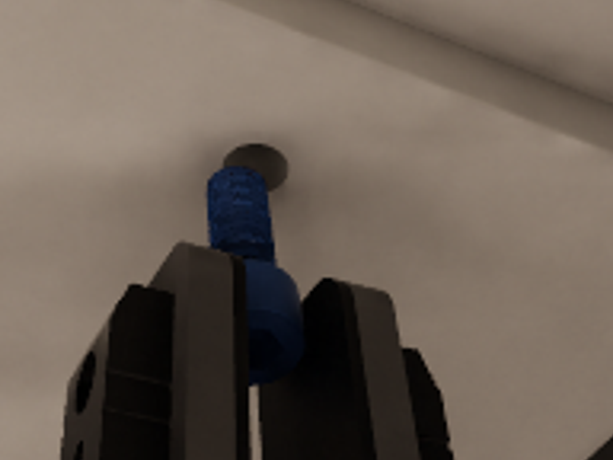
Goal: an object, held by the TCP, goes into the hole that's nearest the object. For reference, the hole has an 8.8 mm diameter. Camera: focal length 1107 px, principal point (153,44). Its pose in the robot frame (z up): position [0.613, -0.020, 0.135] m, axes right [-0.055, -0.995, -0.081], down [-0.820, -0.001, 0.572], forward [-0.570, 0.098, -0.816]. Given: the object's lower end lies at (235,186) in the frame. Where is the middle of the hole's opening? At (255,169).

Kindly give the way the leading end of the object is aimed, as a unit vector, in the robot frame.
[-0.05, 0.08, -1.00]
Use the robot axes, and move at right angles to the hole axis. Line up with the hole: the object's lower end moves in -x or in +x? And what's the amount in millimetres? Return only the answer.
+x, 0.3 mm
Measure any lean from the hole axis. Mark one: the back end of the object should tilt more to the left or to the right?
left
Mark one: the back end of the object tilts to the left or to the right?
right
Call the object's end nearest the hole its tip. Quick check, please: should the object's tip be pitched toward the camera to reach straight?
Yes
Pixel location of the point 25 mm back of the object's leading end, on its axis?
(249,324)
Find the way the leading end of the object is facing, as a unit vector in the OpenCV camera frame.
[0.00, -0.53, 0.85]
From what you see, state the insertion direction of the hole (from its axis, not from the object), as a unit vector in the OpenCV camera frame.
[0.08, -0.57, 0.82]
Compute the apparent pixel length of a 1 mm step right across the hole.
7.3
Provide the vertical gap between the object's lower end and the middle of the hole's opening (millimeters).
3.1 mm
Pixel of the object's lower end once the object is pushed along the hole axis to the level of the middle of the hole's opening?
(236,171)
